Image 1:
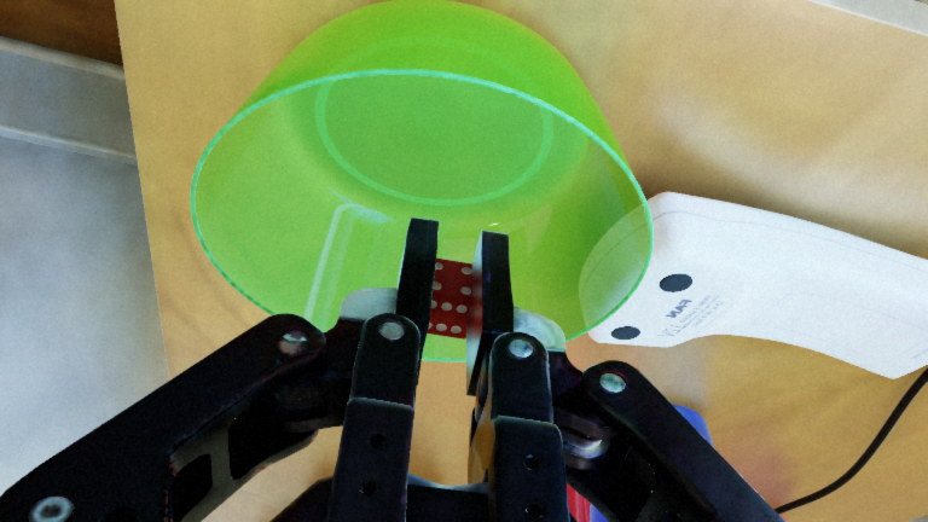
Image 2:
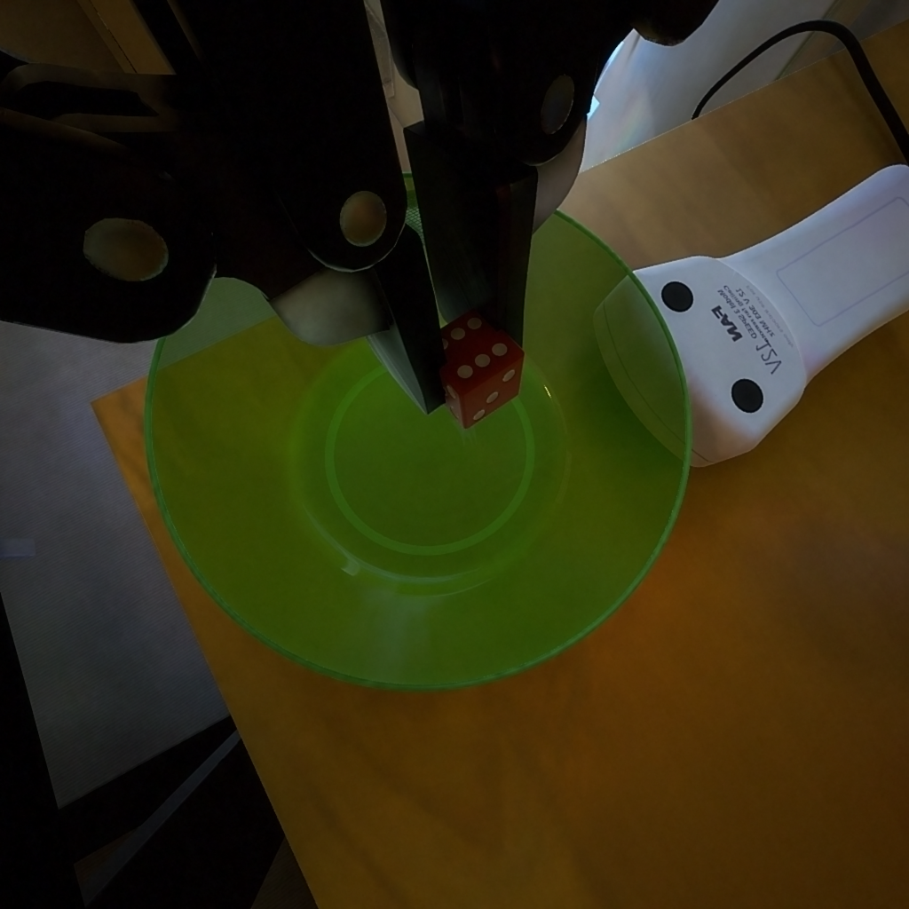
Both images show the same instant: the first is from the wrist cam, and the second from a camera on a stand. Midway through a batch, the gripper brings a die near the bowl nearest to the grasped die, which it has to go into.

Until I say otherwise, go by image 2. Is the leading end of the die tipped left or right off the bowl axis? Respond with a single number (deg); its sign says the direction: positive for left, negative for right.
-9.7

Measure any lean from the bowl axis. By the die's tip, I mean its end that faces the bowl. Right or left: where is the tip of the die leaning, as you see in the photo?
right

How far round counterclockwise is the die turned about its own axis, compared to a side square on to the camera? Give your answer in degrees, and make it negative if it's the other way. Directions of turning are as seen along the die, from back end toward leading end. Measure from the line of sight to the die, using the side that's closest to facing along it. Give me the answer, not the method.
32.6

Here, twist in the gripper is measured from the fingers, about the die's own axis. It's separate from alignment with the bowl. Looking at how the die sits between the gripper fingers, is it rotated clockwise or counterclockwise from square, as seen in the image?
Clockwise

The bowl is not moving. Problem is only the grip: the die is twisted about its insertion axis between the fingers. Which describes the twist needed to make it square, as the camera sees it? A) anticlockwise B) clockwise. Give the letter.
A

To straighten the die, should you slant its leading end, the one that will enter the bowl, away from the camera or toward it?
away

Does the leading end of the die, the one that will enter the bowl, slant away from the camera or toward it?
toward
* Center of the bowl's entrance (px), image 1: (422, 252)
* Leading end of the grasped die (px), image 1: (446, 279)
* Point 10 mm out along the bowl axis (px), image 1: (418, 284)
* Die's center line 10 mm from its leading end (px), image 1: (444, 305)
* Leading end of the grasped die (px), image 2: (473, 389)
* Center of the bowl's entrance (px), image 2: (428, 393)
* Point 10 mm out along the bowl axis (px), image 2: (428, 375)
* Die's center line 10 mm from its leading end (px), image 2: (471, 361)
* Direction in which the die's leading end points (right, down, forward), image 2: [0.08, 0.38, 0.92]
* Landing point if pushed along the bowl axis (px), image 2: (471, 395)
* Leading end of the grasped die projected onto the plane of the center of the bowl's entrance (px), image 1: (447, 269)

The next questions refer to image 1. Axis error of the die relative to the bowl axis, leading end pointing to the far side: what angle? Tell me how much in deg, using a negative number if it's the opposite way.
13.7

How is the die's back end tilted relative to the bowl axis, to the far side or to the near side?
Near side

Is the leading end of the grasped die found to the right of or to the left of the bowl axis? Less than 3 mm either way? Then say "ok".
Right

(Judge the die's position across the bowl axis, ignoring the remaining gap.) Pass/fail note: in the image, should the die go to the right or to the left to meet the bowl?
To the left
